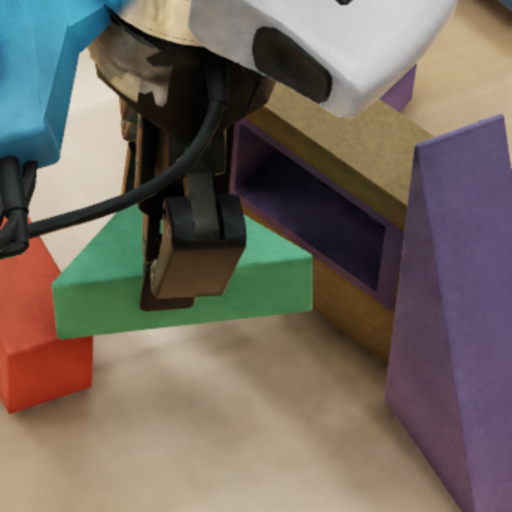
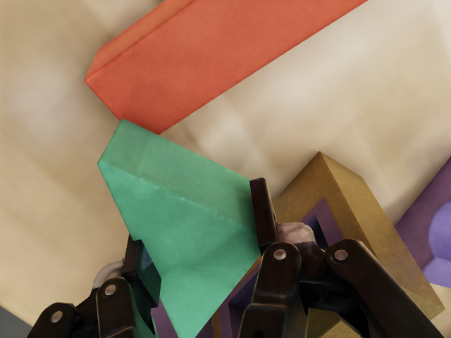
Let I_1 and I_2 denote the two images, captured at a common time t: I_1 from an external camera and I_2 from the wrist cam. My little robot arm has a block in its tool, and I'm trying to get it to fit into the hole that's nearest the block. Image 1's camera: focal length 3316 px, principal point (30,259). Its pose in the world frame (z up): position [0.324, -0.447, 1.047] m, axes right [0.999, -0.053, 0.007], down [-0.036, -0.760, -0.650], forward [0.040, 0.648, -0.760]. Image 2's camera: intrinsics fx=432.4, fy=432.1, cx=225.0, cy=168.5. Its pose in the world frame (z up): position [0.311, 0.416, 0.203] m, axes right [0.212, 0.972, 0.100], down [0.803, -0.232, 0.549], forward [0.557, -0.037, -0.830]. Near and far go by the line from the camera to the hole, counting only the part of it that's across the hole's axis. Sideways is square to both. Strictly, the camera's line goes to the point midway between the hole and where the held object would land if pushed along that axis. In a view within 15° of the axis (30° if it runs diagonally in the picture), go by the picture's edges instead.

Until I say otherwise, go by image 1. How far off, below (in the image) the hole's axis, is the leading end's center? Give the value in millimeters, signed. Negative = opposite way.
-9
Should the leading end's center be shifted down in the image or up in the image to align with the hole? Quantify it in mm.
9 mm down
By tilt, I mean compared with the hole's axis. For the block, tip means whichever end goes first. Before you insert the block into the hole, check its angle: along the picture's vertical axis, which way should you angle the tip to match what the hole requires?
Down
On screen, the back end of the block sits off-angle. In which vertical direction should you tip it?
Up
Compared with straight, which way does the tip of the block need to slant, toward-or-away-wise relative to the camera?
Away from the camera
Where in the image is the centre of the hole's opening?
(308,207)
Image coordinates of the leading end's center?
(237,236)
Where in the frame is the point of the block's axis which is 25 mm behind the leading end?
(199,278)
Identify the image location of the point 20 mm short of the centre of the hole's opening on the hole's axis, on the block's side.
(274,234)
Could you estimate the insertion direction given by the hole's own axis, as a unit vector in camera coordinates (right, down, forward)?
[0.70, -0.54, 0.47]
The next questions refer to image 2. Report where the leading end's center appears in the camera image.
(226,268)
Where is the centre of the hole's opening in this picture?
(275,290)
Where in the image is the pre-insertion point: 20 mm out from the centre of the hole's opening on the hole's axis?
(244,276)
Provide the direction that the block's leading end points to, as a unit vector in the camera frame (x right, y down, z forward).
[0.87, 0.43, 0.23]
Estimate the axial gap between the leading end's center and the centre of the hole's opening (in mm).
36
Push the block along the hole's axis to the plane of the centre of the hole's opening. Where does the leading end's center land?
(286,294)
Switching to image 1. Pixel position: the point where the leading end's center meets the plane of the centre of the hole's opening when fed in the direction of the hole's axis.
(298,187)
